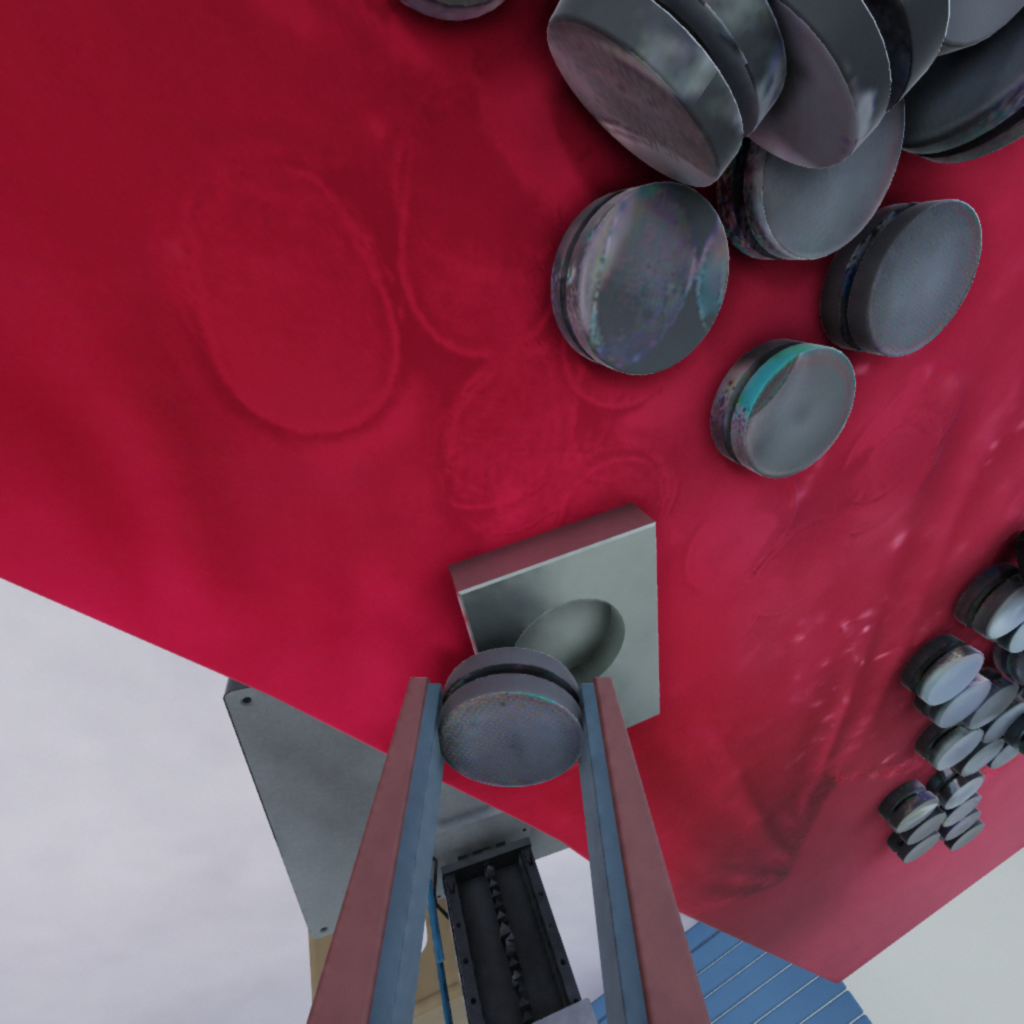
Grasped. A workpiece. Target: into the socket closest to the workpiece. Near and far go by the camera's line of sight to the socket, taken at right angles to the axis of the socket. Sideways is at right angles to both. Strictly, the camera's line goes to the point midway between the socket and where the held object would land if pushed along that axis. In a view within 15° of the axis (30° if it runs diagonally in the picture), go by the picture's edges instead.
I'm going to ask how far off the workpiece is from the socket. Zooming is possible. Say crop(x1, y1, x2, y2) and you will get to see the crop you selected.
crop(250, 410, 780, 940)
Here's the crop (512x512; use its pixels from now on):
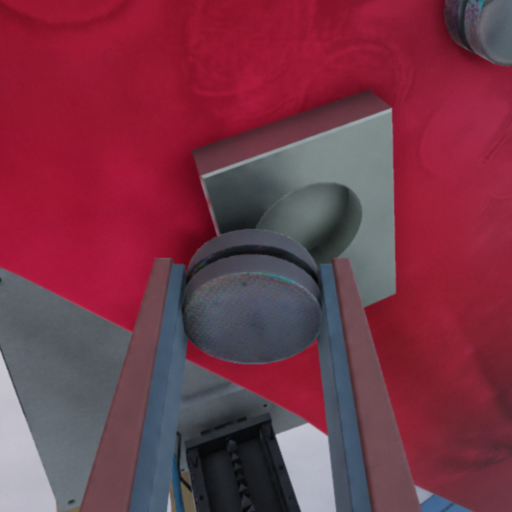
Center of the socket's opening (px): (308, 231)
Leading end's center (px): (252, 276)
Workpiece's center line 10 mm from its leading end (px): (252, 311)
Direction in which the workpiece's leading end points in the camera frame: [0.01, -0.48, 0.88]
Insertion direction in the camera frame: [-0.32, -0.45, 0.84]
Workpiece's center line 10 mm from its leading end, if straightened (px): (265, 308)
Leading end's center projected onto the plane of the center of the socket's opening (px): (241, 249)
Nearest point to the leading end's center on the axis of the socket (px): (323, 256)

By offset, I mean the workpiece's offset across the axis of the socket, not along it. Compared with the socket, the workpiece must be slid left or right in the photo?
Right

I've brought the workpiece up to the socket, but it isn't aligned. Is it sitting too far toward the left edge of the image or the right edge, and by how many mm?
The left edge, 18.7 mm

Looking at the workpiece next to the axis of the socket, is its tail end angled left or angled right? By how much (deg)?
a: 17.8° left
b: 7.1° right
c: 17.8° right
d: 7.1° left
a

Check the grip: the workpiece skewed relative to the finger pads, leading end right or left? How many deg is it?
0.0°
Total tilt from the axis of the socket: 18.8°
